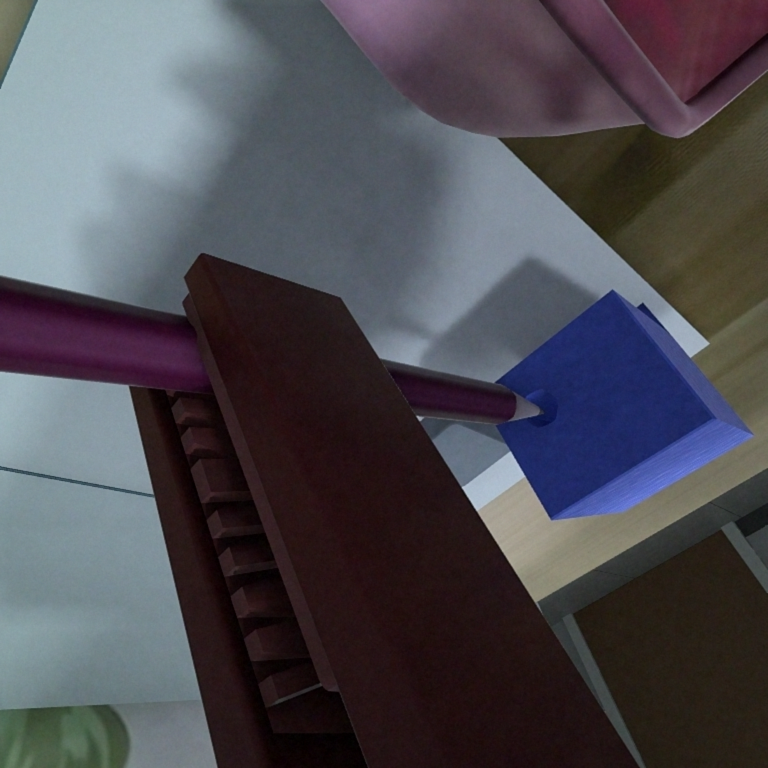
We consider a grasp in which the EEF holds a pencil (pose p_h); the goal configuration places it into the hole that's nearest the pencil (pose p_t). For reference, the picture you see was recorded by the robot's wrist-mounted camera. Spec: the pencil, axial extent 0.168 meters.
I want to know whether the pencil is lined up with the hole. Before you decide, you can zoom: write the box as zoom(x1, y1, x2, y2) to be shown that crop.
zoom(490, 350, 610, 470)
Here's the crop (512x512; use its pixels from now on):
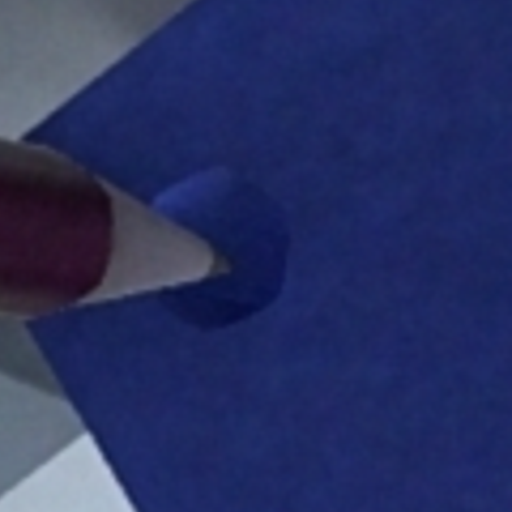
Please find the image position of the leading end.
[226, 264]
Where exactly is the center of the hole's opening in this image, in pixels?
[213, 249]
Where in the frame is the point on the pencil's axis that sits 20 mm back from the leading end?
[54, 236]
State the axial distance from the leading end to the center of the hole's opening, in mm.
3 mm
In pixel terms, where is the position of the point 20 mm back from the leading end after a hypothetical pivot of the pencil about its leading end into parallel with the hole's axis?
[56, 225]
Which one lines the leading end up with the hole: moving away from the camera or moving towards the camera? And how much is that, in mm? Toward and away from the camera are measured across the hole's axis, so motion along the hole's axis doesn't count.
away, 2 mm
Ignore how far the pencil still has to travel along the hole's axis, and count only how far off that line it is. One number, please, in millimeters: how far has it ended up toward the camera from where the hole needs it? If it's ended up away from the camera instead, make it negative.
+2 mm
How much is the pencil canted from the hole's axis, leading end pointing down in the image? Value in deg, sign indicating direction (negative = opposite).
-1
